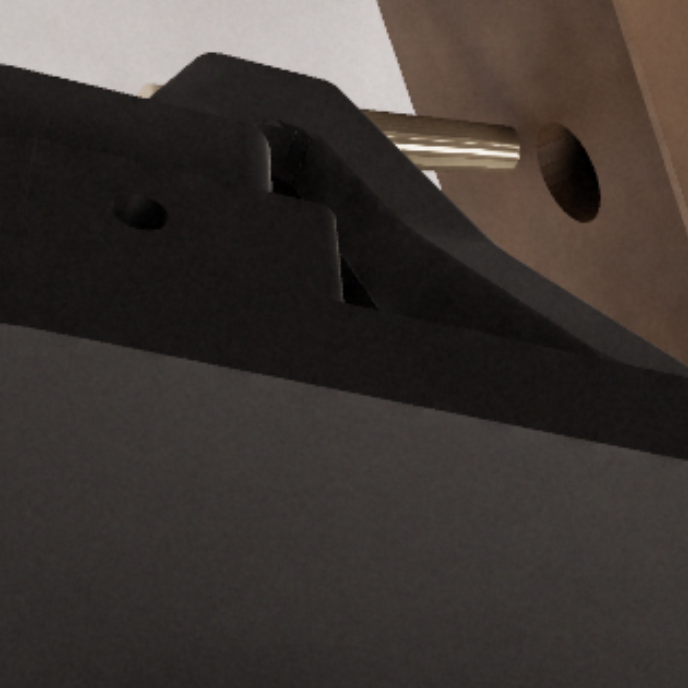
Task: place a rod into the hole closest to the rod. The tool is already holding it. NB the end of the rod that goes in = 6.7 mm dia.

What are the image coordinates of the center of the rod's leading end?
(510, 149)
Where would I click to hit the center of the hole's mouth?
(567, 172)
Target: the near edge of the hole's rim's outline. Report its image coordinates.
(592, 162)
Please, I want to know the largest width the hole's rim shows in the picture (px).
108
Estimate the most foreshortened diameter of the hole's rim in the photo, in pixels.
51
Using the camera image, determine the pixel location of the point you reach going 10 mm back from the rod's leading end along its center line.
(425, 143)
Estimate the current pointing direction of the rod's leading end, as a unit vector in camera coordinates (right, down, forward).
[0.88, 0.06, 0.48]
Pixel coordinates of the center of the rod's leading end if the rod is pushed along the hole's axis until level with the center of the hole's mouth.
(525, 143)
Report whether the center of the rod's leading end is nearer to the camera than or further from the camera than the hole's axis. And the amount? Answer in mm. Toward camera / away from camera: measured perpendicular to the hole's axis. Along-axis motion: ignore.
6.3 mm further
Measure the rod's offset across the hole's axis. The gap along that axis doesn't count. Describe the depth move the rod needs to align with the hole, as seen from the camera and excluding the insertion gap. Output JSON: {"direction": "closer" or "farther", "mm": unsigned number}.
{"direction": "closer", "mm": 6.3}
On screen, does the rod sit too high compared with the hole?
Yes
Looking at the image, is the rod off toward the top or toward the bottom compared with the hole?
It's off toward the top of the image.
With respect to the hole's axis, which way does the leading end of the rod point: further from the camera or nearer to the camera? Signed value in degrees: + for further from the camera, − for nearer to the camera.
6
